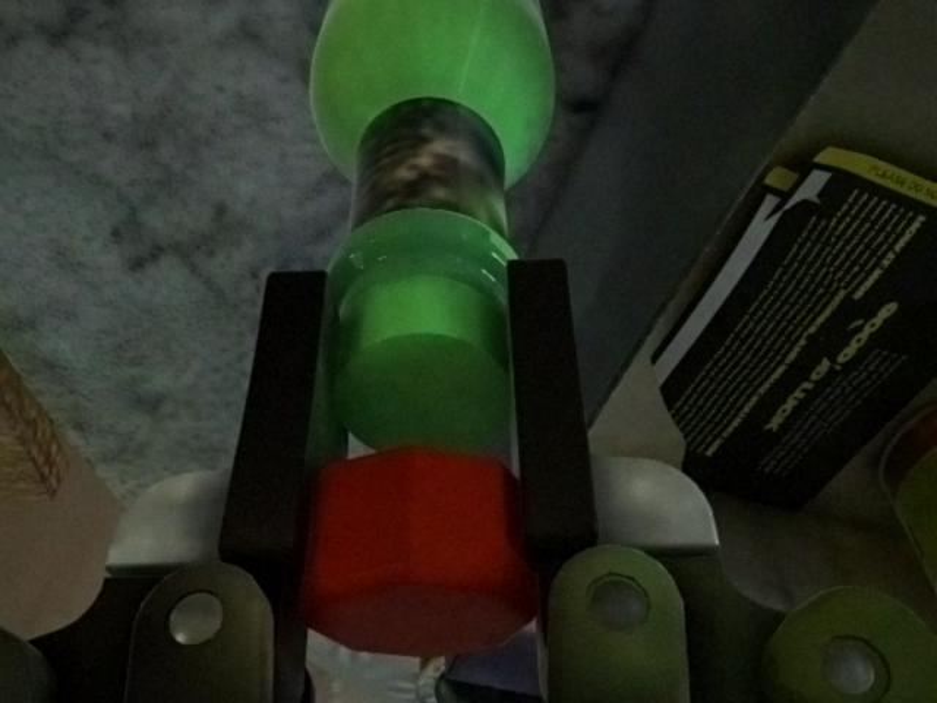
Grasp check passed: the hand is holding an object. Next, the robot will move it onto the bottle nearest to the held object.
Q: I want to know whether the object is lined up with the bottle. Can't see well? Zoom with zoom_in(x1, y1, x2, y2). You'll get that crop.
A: zoom_in(200, 213, 690, 703)
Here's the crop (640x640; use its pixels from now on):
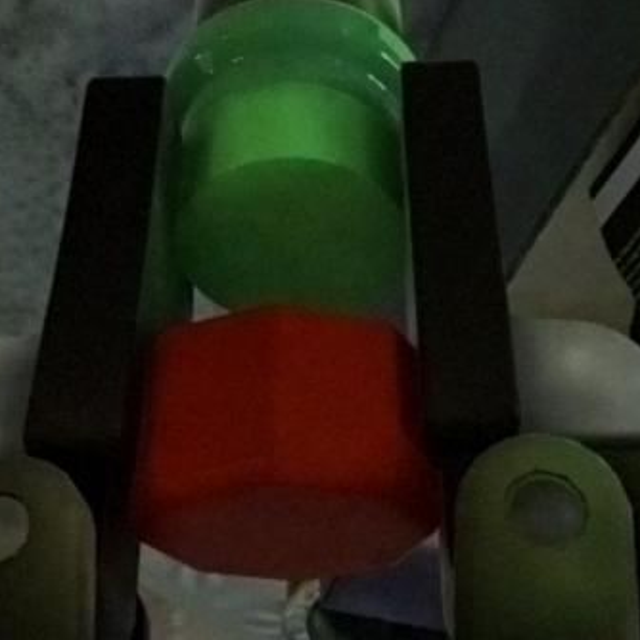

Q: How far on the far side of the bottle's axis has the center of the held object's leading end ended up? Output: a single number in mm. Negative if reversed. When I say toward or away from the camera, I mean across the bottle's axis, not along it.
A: 0
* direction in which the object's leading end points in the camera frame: [-0.02, -0.80, 0.59]
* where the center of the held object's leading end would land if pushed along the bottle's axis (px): [291, 249]
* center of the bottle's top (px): [292, 247]

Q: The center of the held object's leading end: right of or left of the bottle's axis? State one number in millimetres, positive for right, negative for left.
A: 0
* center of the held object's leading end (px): [287, 377]
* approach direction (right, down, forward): [-0.02, -0.64, 0.77]

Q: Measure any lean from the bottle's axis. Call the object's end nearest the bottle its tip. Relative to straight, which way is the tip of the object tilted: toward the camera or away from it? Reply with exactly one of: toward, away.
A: toward
